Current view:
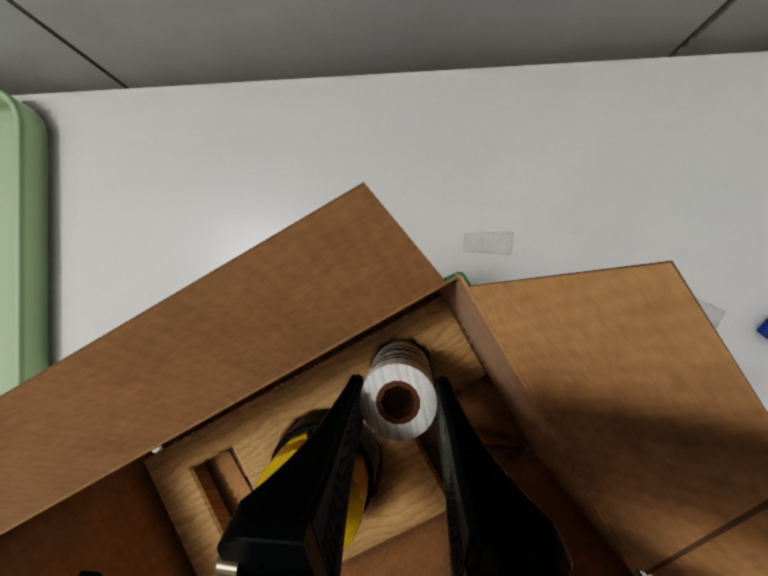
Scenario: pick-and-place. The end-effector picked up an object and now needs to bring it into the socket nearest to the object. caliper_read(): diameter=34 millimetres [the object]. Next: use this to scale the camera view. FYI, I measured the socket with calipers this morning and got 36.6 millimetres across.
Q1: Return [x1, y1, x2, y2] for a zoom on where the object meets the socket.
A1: [330, 310, 460, 440]
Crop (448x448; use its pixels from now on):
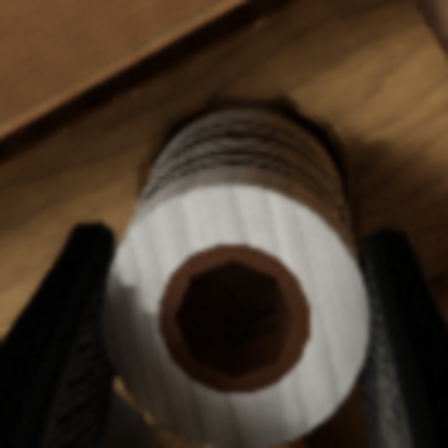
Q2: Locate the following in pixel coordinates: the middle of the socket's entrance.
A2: [247, 203]
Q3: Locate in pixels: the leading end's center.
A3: [245, 206]
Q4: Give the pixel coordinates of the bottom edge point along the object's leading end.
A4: [245, 304]
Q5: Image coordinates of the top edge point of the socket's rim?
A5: [247, 91]
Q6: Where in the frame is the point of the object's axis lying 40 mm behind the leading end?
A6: [236, 299]
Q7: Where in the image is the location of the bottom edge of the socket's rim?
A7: [247, 315]
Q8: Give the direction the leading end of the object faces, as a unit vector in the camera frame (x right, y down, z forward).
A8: [0.09, -0.02, 1.00]
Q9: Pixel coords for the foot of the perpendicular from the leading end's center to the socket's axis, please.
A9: [247, 208]
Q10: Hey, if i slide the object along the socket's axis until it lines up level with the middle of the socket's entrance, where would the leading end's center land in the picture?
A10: [245, 201]
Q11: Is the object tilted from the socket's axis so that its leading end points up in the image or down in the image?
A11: up
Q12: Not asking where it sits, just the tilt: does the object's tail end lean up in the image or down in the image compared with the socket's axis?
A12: down
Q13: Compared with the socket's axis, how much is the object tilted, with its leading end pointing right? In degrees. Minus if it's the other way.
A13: 0
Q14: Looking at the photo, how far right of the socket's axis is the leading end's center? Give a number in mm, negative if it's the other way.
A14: 0
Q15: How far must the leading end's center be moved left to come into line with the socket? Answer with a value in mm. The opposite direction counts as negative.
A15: 0
